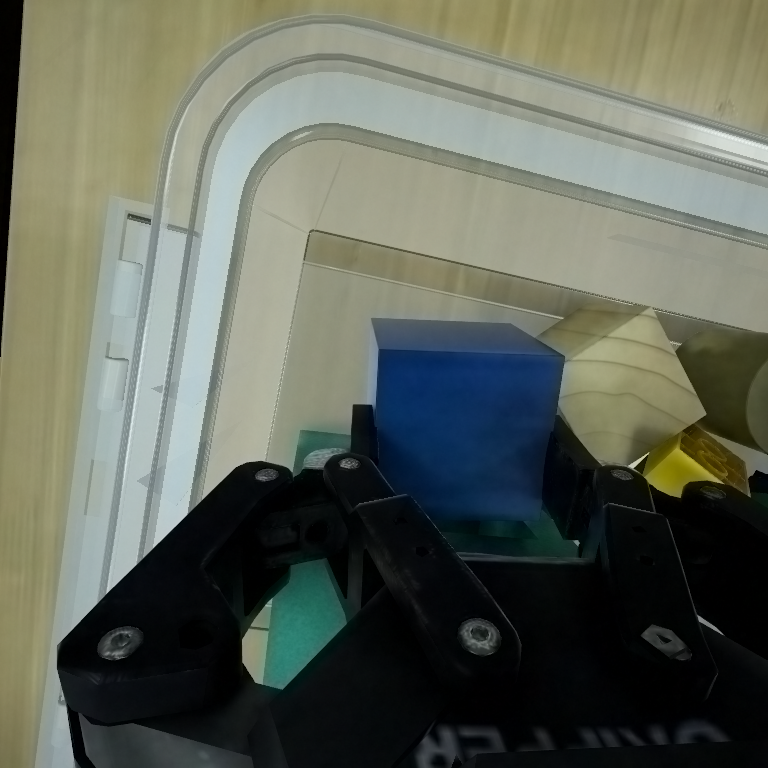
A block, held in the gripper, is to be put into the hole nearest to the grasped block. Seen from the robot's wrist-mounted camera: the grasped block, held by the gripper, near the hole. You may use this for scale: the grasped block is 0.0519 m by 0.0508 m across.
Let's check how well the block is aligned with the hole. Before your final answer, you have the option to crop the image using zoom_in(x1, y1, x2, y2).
zoom_in(210, 280, 590, 660)
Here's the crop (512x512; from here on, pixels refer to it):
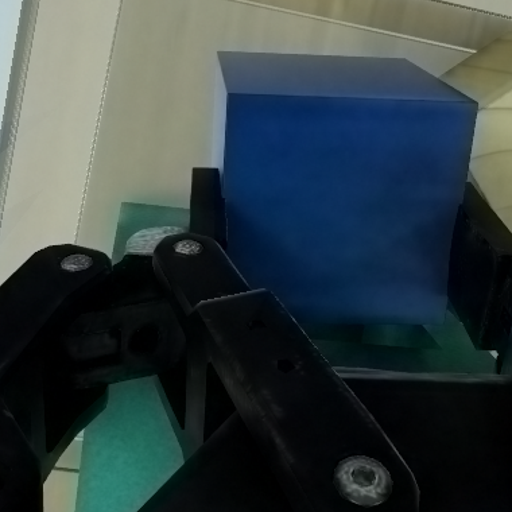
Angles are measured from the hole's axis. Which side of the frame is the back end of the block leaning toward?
Left
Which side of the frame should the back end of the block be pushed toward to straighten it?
Right
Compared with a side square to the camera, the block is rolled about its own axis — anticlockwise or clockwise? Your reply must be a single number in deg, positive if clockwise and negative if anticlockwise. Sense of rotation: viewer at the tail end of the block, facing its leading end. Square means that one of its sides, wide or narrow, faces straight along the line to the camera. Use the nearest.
-12
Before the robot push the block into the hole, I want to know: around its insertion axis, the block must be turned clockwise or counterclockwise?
Counterclockwise
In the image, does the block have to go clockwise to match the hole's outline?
No.
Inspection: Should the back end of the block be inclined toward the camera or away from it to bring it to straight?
The back end should be inclined 8° away from the camera.
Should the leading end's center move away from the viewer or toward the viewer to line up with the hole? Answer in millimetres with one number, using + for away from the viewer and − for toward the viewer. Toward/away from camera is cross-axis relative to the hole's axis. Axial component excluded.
0.3
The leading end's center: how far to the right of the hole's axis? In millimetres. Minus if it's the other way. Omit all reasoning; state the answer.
0.5
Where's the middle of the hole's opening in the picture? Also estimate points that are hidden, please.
(306, 294)
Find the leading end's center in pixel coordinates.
(312, 271)
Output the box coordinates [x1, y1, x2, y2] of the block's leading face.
[208, 229, 445, 325]
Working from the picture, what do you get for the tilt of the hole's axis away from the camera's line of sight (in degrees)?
69°
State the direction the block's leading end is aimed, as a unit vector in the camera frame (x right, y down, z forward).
[-0.05, 0.96, 0.29]
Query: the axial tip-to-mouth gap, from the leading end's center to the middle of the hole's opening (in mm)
6.6 mm
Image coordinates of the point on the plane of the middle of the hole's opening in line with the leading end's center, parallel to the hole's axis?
(308, 295)
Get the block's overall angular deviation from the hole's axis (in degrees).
9°
